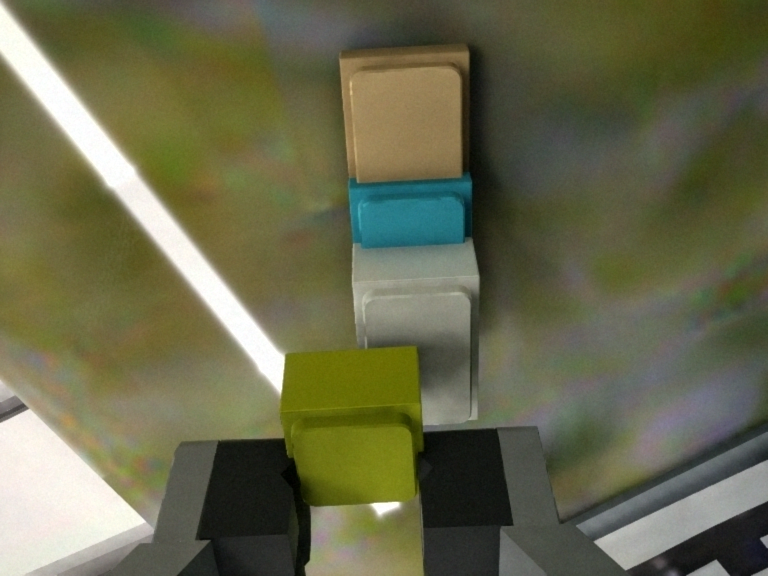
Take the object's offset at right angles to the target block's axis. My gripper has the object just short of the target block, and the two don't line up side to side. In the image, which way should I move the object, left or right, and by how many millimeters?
Right, 8.1 mm
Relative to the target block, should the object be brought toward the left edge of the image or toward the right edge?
It should be brought toward the right edge.
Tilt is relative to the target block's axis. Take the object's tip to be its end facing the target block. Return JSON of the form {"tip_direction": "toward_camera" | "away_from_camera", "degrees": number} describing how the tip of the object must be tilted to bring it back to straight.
{"tip_direction": "away_from_camera", "degrees": 5}
